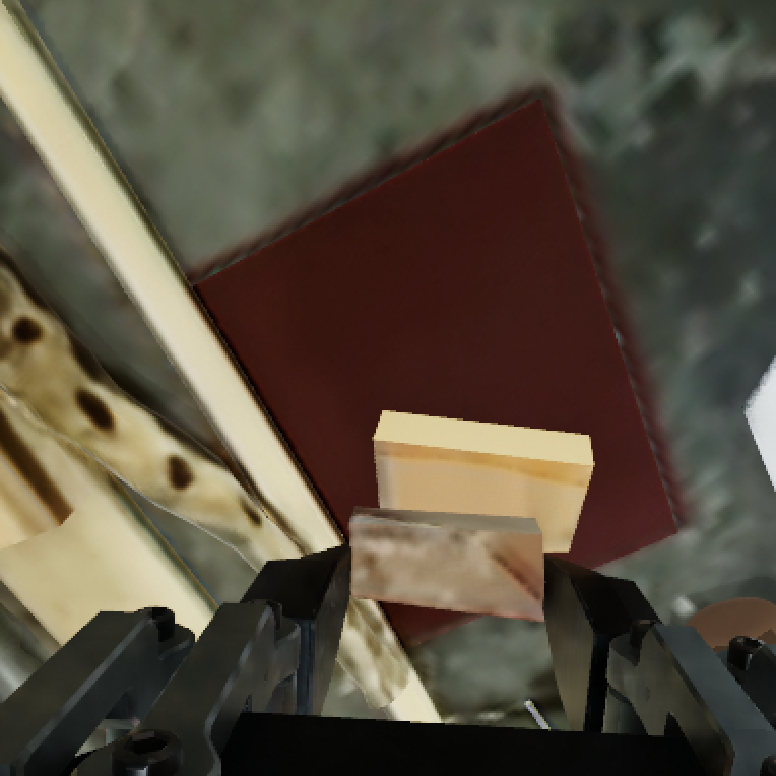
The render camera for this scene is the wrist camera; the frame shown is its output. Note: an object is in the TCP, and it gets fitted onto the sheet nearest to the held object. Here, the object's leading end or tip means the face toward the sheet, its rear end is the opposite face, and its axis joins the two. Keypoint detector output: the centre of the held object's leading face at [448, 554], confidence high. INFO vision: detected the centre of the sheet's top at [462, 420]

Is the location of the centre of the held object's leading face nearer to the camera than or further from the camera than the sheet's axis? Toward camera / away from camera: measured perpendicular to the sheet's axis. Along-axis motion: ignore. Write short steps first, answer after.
Leading end at [448, 554], sheet at [462, 420]
Gap along the axis ≈ 37.6 mm
Pushed straight on, it lands at [459, 472]
Its miss has a component of 51.6 px further from the camera
Scale that way ≈ 3.45 px/mm
Offset = 51.6 / 3.45 = 15.0 mm
So: further
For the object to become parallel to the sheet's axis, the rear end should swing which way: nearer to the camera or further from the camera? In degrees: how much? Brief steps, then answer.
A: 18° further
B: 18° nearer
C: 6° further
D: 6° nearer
If it were straight, the object would be seen about 35° from end-on
It's seen about 17° from end-on
Its rear end leans 35 - 17 = 18° nearer to the camera, so its leading end points further from the camera
So: A
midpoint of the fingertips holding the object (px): [448, 564]
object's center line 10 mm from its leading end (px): [449, 568]
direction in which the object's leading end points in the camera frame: [-0.07, -0.20, 0.98]
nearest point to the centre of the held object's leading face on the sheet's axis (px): [451, 495]
